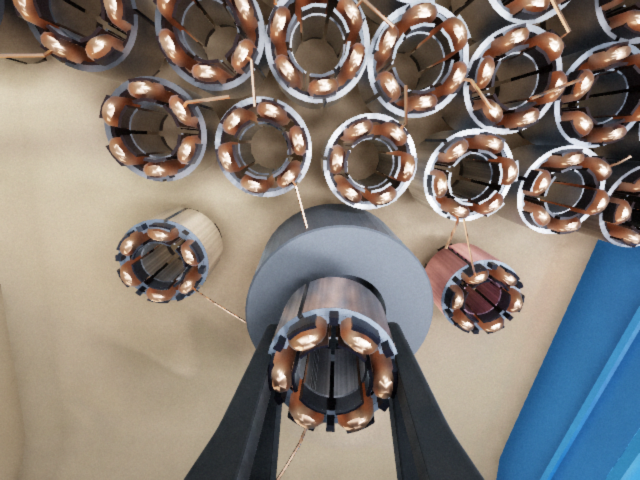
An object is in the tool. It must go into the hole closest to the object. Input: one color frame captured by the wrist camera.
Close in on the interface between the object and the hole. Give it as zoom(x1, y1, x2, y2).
zoom(250, 160, 530, 440)
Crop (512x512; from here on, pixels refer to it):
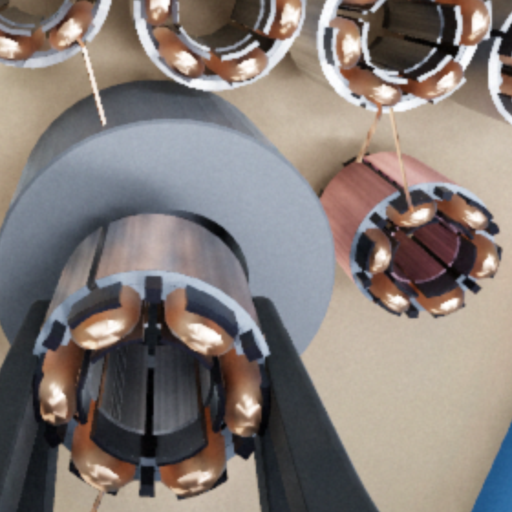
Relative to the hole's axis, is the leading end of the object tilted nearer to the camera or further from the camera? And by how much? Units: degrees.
5.4° further
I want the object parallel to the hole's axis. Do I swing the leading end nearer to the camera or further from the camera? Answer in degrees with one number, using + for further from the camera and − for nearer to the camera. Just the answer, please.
-5.4
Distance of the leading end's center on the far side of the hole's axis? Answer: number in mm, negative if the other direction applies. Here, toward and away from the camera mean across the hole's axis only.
-7.0
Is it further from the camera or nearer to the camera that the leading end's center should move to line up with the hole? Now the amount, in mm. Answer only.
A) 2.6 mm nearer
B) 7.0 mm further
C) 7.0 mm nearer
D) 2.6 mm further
B
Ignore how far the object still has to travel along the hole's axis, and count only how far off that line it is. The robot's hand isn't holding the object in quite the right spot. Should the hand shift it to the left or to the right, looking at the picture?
It should shift it to the right.
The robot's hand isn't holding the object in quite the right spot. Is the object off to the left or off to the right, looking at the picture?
It's off to the left.
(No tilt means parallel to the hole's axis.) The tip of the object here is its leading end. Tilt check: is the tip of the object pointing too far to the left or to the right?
right
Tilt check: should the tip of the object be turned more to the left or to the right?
left
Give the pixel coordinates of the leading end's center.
(153, 291)
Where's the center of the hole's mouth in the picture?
(165, 286)
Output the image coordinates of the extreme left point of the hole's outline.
(82, 300)
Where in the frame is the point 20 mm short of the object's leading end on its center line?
(151, 349)
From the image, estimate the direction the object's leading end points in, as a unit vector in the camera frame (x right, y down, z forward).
[0.06, -0.24, 0.97]
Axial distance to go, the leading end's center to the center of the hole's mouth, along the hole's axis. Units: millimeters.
12.1 mm
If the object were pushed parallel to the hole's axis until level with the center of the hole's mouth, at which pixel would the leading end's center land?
(148, 261)
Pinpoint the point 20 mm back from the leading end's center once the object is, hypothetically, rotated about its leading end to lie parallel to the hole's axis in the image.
(163, 357)
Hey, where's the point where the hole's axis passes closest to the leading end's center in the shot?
(171, 318)
